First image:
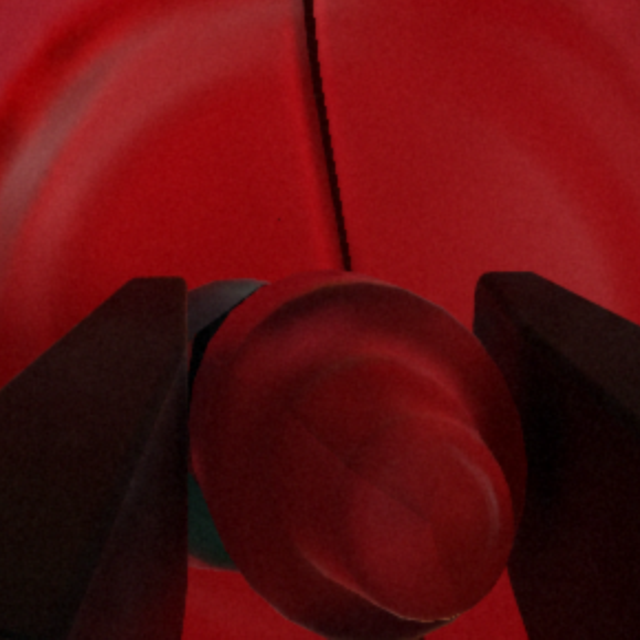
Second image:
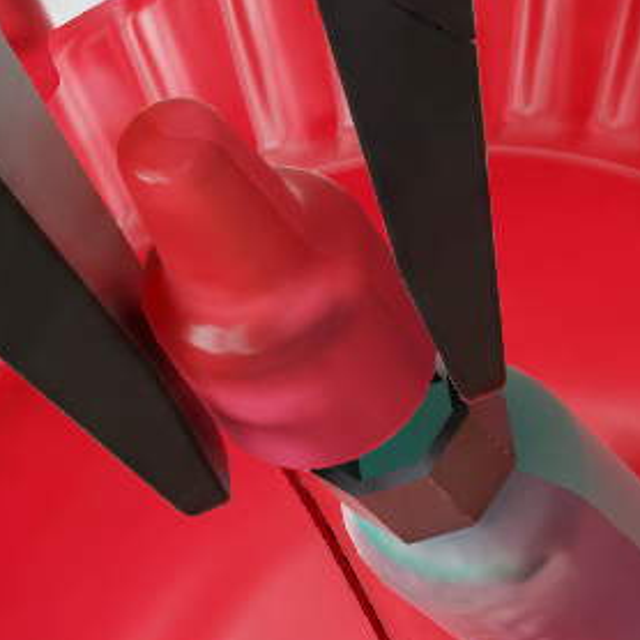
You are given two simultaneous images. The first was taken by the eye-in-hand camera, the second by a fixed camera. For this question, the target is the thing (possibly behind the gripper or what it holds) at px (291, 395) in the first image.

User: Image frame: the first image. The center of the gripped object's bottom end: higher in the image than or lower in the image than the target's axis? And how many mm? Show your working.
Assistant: Leading end at (331, 424), target at (291, 395)
Gap along the axis ≈ 5.2 mm
Pushed straight on, it lands at (318, 430)
Its miss has a component of 34.7 px down in the image
Scale that way ≈ 13.95 px/mm
Offset = 34.7 / 13.95 = 2.5 mm
Answer: Lower, 2.5 mm
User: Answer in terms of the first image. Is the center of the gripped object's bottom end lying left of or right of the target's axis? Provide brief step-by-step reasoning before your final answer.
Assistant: Leading end at (331, 424), target at (291, 395)
Gap along the axis ≈ 5.2 mm
Pushed straight on, it lands at (318, 430)
Its miss has a component of 26.3 px right
Scale that way ≈ 13.09 px/mm
Offset = 26.3 / 13.09 = 2.0 mm
Answer: Right
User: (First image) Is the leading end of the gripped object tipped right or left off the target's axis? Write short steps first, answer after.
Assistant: Leading end at (331, 424)
30 mm back along its center line: (394, 507)
If it were straight, that would be at (439, 379)
The difference has a component of 45.8 px left
At about 18.67 px/mm, that's 45.8 / 18.67 = 2.5 mm
Its back end leans asin(2.5 / 30) = 5° that way, so its leading end points right
Answer: Right
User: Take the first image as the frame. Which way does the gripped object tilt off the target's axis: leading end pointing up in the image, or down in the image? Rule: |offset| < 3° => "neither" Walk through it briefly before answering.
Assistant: Leading end at (331, 424)
30 mm back along its center line: (394, 507)
If it were straight, that would be at (439, 379)
The difference has a component of 126.8 px down in the image
At about 20.28 px/mm, that's 126.8 / 20.28 = 6.3 mm
Its back end leans asin(6.3 / 30) = 12° that way, so its leading end points up in the image
Answer: Up
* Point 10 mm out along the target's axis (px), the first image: (315, 380)
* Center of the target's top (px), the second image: (376, 405)
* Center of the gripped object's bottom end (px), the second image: (325, 369)
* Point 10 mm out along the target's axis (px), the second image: (334, 364)
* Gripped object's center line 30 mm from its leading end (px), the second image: (195, 158)
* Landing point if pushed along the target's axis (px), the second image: (347, 389)
